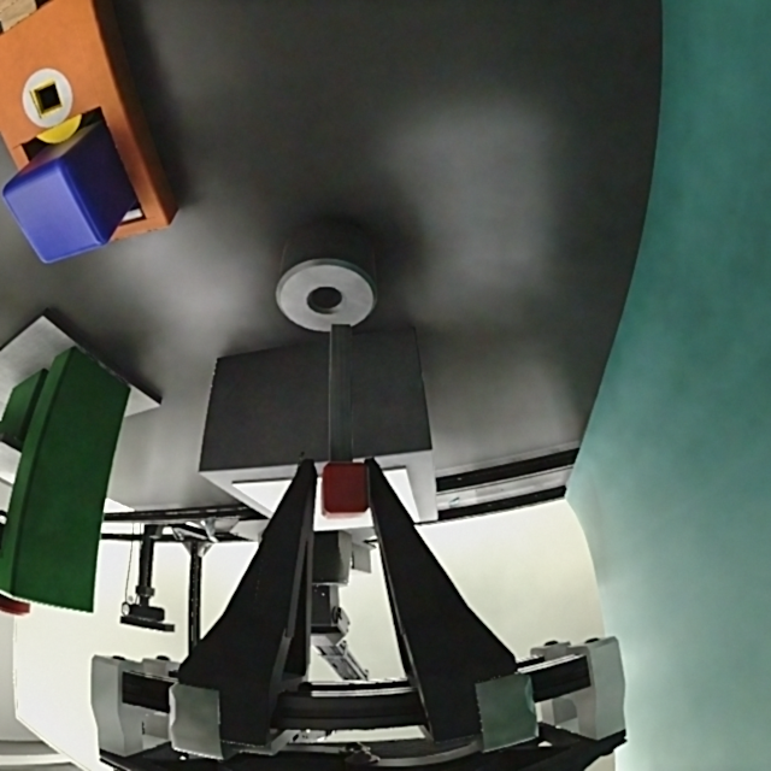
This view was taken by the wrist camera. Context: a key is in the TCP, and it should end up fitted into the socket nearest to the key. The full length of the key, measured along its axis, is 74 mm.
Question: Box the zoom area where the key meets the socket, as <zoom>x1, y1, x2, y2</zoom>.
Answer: <zoom>260, 270, 410, 420</zoom>
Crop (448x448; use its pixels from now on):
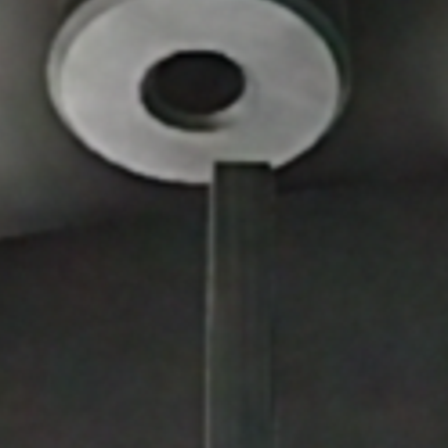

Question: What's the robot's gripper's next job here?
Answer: Tilt the key's tail end 11° towards the camera, pivoting on its leading end. Shift the key 6.0 mm left. Then push it straight in.

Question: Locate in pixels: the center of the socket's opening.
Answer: [199, 92]

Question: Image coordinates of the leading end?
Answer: [240, 173]

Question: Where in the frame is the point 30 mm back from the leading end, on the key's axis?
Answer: [240, 381]

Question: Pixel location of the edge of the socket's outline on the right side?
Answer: [256, 92]

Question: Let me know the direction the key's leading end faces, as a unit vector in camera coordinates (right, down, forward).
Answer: [-0.04, -0.93, 0.36]

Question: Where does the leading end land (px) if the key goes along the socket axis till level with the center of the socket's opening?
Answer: [240, 91]
